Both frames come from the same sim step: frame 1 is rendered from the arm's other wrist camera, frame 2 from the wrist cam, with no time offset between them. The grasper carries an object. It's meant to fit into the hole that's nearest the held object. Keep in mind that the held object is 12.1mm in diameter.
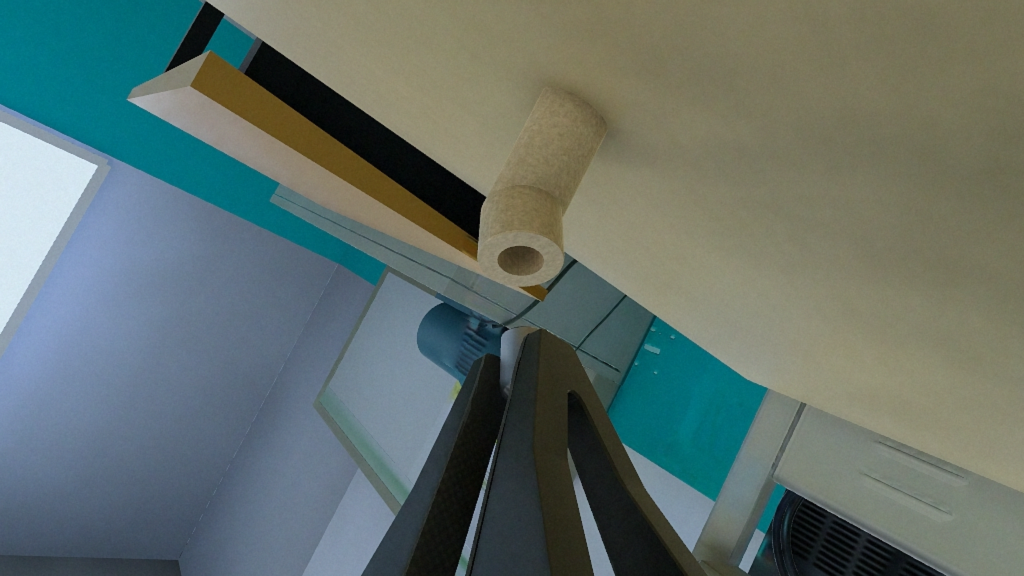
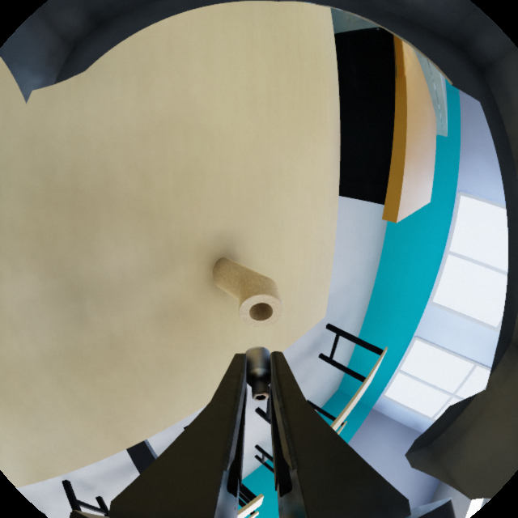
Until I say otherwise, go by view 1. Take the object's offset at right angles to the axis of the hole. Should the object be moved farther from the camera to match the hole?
Yes
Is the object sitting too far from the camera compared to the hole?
No
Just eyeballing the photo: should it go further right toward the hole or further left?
It should go further left.
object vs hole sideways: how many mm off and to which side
1 mm, right
